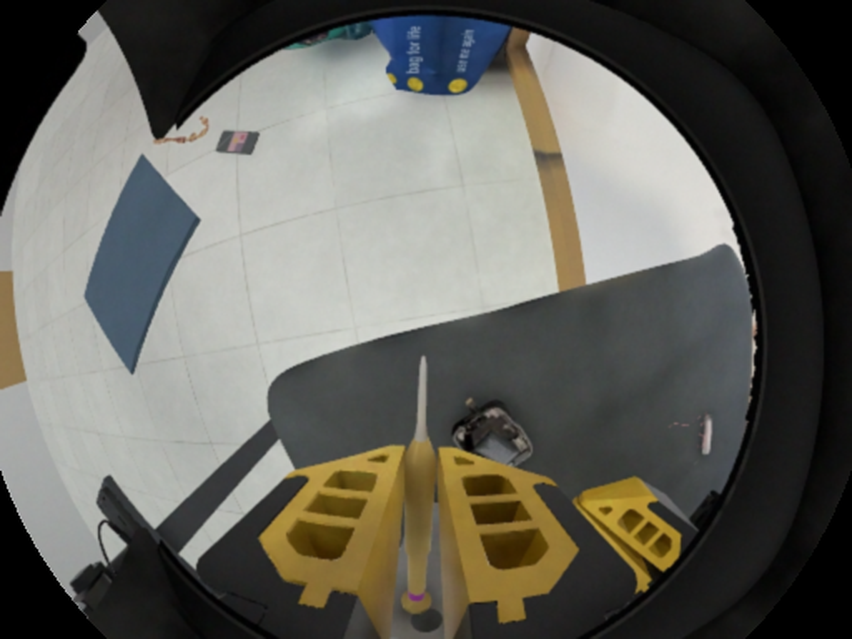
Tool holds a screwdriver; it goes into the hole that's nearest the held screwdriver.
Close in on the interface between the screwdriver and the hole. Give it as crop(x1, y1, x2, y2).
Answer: crop(340, 469, 510, 639)
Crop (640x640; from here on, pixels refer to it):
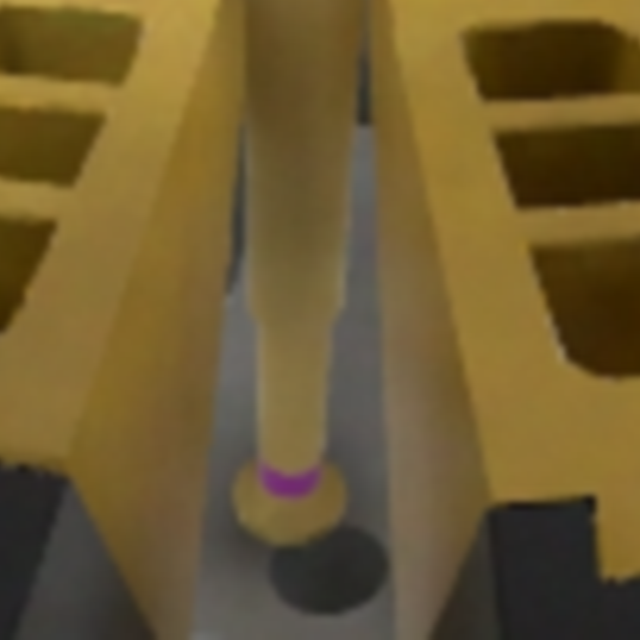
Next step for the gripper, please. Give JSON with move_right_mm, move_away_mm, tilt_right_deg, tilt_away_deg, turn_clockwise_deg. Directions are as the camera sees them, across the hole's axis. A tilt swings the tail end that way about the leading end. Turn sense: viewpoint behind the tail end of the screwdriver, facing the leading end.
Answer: {"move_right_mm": 1.9, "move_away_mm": -9.8, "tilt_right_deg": -8, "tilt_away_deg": 6, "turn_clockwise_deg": 0}
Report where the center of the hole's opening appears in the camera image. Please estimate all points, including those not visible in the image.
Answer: (328, 568)
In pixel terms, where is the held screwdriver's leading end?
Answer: (289, 504)
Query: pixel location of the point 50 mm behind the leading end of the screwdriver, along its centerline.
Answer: (295, 294)
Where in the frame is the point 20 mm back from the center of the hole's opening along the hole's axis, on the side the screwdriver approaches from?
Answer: (303, 496)
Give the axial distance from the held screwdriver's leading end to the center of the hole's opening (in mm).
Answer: 3.4 mm
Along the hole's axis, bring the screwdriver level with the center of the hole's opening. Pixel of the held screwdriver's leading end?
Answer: (293, 516)
